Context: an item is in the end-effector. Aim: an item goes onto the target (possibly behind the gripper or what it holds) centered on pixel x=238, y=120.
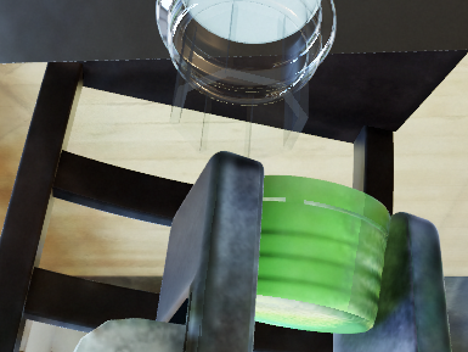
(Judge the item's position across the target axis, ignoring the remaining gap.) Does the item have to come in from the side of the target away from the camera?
Yes
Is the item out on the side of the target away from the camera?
Yes
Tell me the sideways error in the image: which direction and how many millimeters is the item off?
Right, 11.0 mm
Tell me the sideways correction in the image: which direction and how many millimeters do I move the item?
Left, 11.0 mm
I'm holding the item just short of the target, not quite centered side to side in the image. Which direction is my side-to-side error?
Rightward.
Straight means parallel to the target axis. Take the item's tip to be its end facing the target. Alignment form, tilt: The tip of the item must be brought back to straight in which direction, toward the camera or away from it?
The tip must be brought back 17° away from the camera.
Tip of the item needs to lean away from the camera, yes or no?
Yes
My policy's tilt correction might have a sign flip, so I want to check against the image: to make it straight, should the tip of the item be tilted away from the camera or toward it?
The tip should be tilted away from the camera.
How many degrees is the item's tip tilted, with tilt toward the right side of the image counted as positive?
7°
